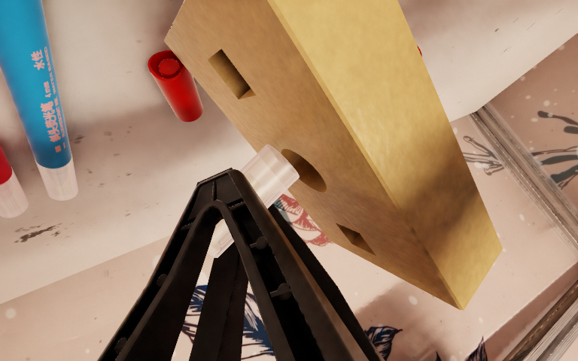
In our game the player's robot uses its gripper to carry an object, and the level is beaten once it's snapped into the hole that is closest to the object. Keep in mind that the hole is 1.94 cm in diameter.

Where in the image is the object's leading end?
[283, 160]
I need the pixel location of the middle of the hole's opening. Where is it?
[303, 171]
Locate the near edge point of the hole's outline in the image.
[311, 164]
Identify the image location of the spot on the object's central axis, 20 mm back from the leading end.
[239, 204]
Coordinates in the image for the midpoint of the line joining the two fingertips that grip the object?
[235, 195]
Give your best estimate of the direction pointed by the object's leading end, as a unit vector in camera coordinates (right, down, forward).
[0.70, -0.70, 0.10]
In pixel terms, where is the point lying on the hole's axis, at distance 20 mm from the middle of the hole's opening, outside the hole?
[260, 216]
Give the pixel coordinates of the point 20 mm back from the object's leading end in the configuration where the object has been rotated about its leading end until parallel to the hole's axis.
[240, 204]
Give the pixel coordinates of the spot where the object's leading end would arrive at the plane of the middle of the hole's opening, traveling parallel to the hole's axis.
[286, 157]
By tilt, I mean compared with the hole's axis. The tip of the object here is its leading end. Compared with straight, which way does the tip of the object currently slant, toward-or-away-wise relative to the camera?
Toward the camera
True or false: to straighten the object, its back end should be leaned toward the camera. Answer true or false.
true
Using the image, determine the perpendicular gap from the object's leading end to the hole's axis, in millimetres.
7.2
